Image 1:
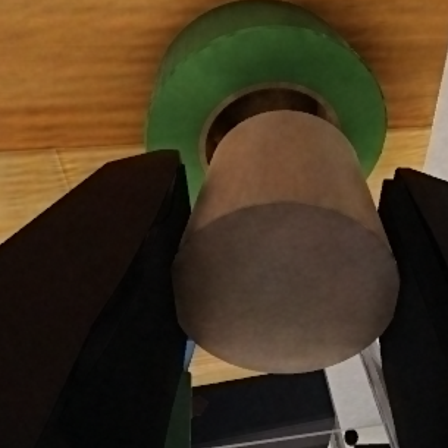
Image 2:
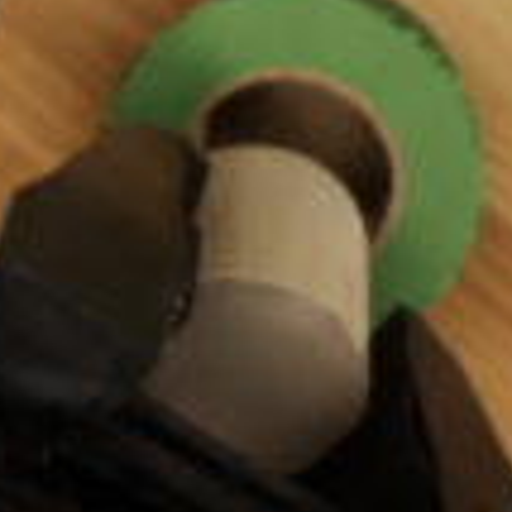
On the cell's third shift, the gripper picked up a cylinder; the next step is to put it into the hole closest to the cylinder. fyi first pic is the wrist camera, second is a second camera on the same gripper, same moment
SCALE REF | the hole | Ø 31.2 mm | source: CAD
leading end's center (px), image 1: [285, 180]
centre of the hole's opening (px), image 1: [272, 148]
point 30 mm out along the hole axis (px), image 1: [297, 240]
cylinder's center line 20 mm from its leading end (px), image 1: [284, 247]
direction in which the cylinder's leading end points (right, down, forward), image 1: [-0.01, -0.44, 0.90]
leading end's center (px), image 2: [255, 243]
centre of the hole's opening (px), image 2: [286, 182]
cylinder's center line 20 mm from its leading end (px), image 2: [243, 332]
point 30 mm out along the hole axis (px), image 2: [261, 249]
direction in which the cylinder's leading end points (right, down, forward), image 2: [0.08, -0.44, 0.90]
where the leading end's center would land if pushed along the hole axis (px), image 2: [270, 204]
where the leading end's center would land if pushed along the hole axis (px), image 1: [271, 133]

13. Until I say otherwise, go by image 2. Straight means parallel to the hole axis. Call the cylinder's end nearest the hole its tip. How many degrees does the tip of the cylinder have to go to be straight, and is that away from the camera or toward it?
11°, away from the camera

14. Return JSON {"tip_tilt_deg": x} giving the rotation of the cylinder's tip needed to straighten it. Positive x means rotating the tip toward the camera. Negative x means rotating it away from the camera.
{"tip_tilt_deg": -11}

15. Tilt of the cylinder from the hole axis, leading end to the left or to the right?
left

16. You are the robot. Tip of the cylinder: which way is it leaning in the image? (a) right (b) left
b

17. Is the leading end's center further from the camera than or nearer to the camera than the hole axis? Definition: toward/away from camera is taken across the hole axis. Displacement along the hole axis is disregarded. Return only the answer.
further

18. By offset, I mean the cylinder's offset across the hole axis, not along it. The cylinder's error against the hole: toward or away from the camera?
Away

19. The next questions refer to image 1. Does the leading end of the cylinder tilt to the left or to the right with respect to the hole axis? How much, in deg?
8 degrees right

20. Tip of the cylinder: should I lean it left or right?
Left.

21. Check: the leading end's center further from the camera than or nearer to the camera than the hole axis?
nearer

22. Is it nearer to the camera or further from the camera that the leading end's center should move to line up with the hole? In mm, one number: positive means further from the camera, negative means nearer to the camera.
4.1

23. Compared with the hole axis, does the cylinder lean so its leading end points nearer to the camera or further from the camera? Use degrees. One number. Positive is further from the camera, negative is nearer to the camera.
10

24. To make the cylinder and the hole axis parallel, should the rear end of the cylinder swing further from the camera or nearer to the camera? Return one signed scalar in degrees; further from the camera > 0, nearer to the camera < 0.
10
